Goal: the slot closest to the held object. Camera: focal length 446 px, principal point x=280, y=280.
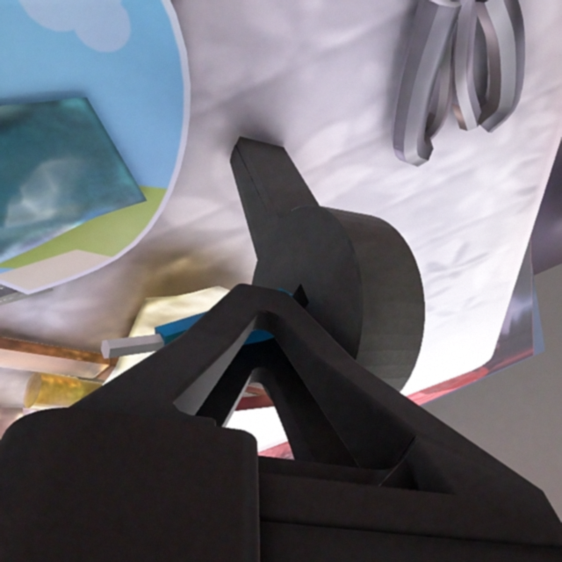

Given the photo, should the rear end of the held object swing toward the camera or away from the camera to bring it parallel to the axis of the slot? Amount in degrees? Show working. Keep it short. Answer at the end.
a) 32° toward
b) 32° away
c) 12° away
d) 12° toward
If it were straight, the held object would be seen about 60° from end-on
It's seen about 48° from end-on
Its rear end leans 60 - 48 = 12° toward the camera, so its leading end points away from the camera
Answer: c

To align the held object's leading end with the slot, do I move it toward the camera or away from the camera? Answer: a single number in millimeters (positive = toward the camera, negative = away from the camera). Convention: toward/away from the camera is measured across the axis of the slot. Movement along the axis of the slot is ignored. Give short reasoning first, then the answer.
Leading end at x=286, y=311, slot at x=293, y=309
Gap along the axis ≈ 3.3 mm
Pushed straight in, it lands at x=296, y=312
Its miss has a component of 3.3 px toward the camera
Scale that way ≈ 1.76 px/mm
Offset = 3.3 / 1.76 = 1.9 mm
Answer: -1.9

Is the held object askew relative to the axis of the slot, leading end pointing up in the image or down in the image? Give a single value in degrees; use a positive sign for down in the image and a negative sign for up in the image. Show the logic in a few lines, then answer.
Leading end at x=286, y=311
50 mm back along its center line: x=115, y=352
If it were straight, that would be at x=100, y=303
The difference has a component of 46.0 px down in the image
At about 4.51 px/mm, that's 46.0 / 4.51 = 10.2 mm
Its rear end leans asin(10.2 / 50) = 12° that way, so its leading end points up in the image
Answer: -12

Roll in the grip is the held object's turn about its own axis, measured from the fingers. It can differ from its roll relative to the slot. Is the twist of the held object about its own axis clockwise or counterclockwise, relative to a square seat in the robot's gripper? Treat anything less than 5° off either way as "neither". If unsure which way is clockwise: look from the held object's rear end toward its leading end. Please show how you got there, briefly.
Across its leading end, its midline runs from x=282, y=332 to x=290, y=290
Square in the fingers, that would run from x=279, y=329 to x=293, y=293
So it's rolled about 12° counterclockwise
Answer: counterclockwise

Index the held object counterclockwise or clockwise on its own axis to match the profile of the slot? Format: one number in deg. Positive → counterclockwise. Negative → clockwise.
-27

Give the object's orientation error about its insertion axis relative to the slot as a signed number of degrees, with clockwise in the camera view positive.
-27°

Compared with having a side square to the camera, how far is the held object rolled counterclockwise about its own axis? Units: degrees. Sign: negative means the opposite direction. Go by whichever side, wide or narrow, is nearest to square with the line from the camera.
-34

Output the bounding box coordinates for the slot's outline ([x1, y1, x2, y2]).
[278, 282, 309, 335]

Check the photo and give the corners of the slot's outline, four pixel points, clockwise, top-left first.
x=301, y=282, x=309, y=302, x=285, y=335, x=278, y=316

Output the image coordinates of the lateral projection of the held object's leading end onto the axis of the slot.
x=283, y=309

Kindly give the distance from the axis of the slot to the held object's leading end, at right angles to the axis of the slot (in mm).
2.0 mm

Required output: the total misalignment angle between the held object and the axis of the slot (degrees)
17°
